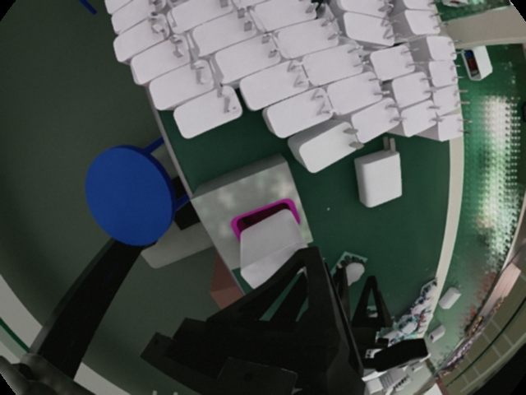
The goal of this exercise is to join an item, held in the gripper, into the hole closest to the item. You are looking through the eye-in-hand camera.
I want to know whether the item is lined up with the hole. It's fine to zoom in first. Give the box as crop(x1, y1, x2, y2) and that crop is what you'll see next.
crop(210, 160, 320, 270)
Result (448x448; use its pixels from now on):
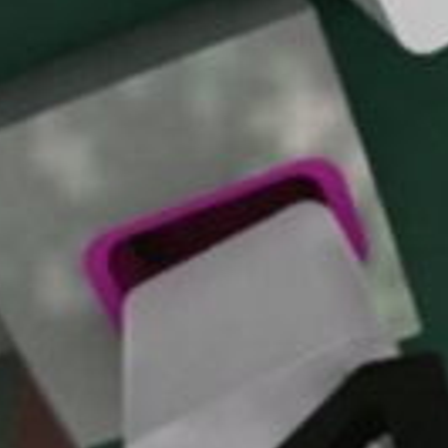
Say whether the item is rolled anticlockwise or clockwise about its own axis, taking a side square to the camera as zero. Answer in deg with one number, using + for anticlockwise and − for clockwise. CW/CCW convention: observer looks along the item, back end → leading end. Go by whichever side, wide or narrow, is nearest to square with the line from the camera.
18
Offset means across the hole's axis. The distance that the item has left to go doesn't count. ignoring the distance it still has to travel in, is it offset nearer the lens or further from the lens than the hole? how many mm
further from the lens, 5.0 mm
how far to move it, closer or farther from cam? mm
closer, 5.0 mm
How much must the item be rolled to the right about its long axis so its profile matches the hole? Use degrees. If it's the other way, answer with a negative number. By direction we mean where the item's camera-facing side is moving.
8
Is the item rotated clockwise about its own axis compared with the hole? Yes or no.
no
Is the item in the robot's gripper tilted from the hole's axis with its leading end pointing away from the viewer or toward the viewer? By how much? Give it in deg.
toward, 1 degree
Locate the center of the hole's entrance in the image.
(227, 258)
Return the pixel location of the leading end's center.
(243, 291)
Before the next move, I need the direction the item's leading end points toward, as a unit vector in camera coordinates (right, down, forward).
[-0.08, -0.38, 0.92]
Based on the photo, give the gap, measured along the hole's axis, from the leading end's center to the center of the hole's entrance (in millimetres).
7.2 mm
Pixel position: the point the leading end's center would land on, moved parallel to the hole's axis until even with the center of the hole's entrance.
(240, 275)
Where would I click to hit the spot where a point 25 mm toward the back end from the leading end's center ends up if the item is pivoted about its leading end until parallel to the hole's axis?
(256, 355)
